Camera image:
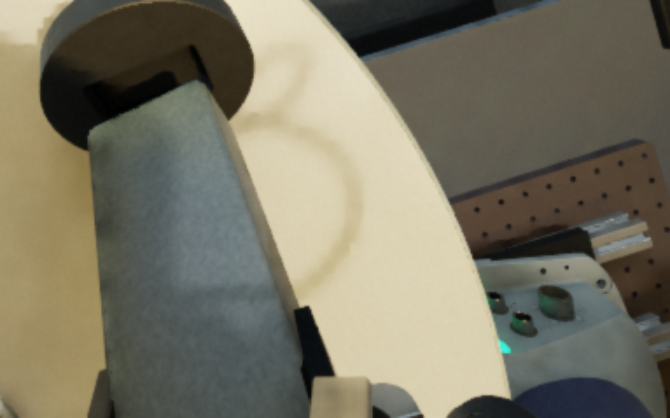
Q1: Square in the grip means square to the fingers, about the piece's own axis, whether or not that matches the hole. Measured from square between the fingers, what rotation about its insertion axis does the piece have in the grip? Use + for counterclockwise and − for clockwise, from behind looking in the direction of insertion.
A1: 6°
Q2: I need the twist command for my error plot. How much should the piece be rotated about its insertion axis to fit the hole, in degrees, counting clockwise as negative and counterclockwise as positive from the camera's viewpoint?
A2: -5°
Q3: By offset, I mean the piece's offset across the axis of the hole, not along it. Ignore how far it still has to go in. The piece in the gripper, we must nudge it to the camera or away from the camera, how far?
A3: Away from the camera, 3.7 mm.
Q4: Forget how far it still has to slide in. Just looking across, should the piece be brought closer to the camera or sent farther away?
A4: farther away
